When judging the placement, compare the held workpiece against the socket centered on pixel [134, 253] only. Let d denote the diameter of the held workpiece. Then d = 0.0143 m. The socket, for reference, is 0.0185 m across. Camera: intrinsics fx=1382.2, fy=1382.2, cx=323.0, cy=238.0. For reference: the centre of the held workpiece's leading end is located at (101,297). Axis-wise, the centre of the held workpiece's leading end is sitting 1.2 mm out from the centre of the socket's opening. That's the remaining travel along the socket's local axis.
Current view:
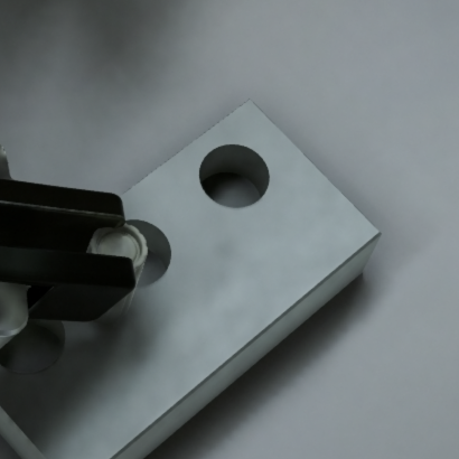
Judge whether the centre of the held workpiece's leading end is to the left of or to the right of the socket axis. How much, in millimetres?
7.0 mm left

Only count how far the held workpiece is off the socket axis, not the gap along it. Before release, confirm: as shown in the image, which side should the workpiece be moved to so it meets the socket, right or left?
Right
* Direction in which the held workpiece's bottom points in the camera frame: [-0.28, 0.45, 0.85]

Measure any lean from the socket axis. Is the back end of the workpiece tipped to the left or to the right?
right

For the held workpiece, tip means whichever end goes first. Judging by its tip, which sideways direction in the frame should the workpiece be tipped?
Right
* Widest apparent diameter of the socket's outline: 74 px
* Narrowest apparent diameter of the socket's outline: 67 px

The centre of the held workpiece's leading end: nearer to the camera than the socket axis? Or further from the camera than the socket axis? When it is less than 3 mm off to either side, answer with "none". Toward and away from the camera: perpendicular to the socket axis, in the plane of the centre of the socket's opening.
Nearer

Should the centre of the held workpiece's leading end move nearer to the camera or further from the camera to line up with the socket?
Further
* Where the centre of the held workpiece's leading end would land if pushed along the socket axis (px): (101,299)

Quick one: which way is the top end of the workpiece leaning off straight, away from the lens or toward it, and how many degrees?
Away from the lens, 4.6°

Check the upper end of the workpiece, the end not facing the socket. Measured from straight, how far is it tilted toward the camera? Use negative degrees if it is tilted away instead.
-4.6°
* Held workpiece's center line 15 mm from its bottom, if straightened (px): (103,274)
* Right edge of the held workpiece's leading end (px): (130,301)
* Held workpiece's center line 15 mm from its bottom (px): (110,271)
